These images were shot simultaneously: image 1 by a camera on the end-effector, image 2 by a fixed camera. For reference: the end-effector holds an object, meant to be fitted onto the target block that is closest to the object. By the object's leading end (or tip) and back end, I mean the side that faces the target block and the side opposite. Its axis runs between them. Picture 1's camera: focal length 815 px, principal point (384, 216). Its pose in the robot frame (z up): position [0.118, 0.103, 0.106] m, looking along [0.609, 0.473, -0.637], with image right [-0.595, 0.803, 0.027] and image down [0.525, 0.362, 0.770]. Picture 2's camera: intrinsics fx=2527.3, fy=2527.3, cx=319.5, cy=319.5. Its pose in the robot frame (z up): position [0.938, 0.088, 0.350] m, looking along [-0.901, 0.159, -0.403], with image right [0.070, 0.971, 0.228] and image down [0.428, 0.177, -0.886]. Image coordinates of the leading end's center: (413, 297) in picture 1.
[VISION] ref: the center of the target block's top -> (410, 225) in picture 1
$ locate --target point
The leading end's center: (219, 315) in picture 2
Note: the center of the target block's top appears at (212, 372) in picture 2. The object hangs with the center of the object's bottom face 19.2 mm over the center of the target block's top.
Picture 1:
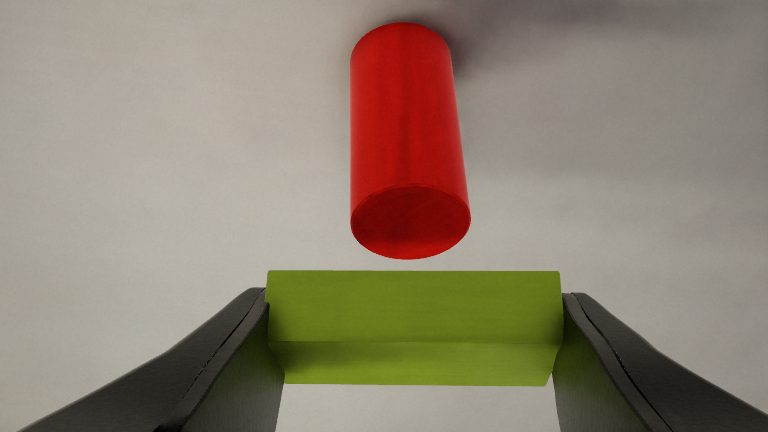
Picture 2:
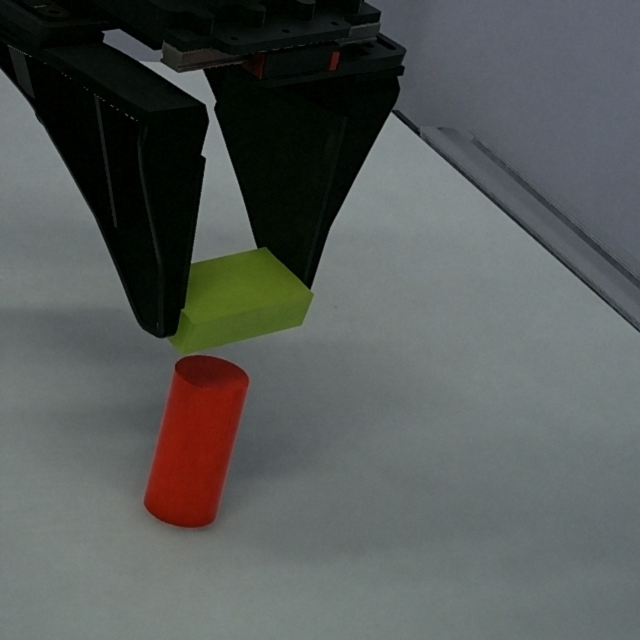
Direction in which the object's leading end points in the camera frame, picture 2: [-0.32, 0.77, 0.56]
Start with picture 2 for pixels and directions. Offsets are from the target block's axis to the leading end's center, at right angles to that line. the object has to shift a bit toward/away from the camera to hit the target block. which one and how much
toward, 1 mm
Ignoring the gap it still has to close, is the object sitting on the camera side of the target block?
No
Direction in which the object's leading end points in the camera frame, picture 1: [0.02, -0.89, 0.46]
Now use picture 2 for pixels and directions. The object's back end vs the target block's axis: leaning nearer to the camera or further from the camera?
Nearer
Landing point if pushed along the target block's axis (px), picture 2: (206, 369)
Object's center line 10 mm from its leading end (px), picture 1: (413, 349)
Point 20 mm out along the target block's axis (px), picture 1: (415, 308)
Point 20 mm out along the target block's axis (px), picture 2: (225, 316)
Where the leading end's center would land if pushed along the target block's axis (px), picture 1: (408, 217)
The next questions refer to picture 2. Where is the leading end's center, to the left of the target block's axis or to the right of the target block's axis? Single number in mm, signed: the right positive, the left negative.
-2
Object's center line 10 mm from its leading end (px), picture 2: (228, 291)
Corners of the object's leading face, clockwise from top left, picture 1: (267, 269), (560, 270), (541, 322), (289, 320)
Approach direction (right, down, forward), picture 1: [-0.03, -0.77, 0.64]
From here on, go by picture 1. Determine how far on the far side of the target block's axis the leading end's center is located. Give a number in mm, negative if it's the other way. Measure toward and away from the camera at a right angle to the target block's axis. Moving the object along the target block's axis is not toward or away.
-2
